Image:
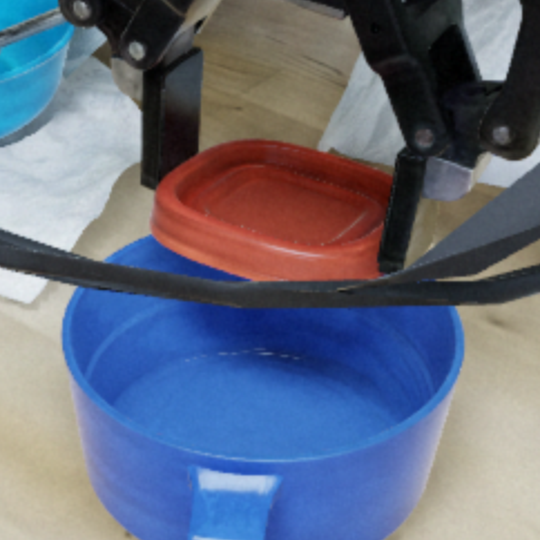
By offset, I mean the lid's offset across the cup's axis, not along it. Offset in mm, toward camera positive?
-32.1 mm
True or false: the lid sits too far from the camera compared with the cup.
True
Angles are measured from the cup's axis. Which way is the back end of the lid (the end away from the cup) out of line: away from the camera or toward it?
Away from the camera
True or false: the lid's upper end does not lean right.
false
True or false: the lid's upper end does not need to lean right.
true
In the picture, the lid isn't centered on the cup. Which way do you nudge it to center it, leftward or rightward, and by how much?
Leftward, 5.6 mm
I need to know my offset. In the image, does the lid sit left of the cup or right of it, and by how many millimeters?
Right of it, 5.6 mm
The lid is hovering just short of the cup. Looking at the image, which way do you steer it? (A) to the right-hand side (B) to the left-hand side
B
